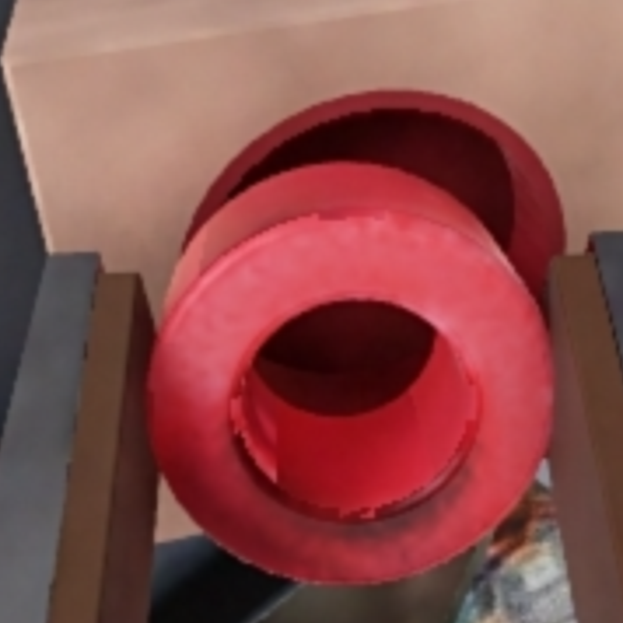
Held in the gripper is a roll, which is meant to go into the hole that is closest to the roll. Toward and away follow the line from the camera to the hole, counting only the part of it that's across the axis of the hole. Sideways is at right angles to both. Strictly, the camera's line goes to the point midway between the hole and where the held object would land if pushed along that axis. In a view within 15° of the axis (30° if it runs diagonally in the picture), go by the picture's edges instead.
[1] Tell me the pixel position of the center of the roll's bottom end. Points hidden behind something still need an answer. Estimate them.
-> x=341, y=330
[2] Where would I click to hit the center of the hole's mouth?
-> x=378, y=278
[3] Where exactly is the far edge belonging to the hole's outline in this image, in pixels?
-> x=432, y=408
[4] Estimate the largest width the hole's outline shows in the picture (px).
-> 361 px
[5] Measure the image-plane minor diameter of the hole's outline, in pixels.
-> 304 px
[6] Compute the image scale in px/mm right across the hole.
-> 10.6
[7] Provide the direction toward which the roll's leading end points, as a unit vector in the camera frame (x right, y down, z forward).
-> [-0.07, -0.27, 0.96]
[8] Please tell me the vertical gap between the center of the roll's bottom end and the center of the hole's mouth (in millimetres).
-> 7 mm
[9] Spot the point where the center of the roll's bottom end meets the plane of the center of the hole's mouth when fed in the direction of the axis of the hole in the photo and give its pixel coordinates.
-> x=325, y=290
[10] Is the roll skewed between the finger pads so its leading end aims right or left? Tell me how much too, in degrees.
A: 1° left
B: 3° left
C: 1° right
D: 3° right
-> B
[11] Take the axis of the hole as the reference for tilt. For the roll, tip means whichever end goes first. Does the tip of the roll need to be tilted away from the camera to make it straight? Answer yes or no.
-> no
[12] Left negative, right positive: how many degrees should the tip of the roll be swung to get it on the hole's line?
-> -4°
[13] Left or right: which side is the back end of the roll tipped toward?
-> Left
